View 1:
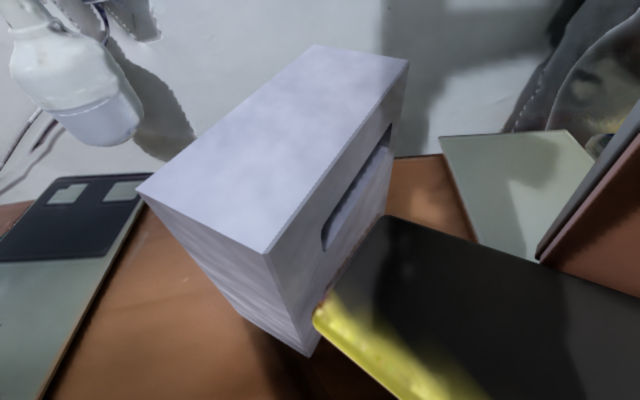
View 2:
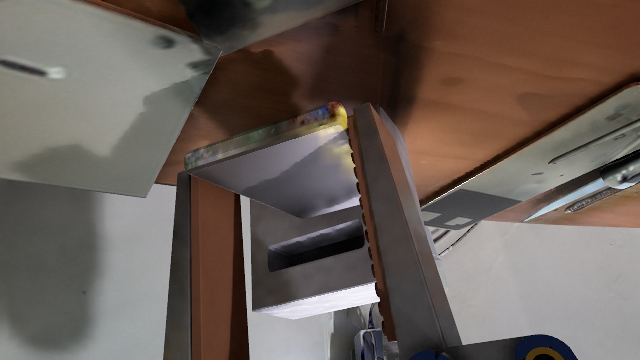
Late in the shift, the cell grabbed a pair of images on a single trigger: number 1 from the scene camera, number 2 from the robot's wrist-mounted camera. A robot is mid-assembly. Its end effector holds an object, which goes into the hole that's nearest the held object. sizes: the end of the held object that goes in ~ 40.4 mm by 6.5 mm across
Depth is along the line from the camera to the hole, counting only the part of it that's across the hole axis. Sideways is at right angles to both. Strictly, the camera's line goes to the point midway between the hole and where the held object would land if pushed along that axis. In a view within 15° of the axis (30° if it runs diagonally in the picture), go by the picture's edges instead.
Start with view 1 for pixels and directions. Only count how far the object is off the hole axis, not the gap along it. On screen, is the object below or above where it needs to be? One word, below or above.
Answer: below
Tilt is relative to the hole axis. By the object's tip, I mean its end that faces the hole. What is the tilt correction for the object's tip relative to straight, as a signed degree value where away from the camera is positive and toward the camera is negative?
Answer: -8.5°
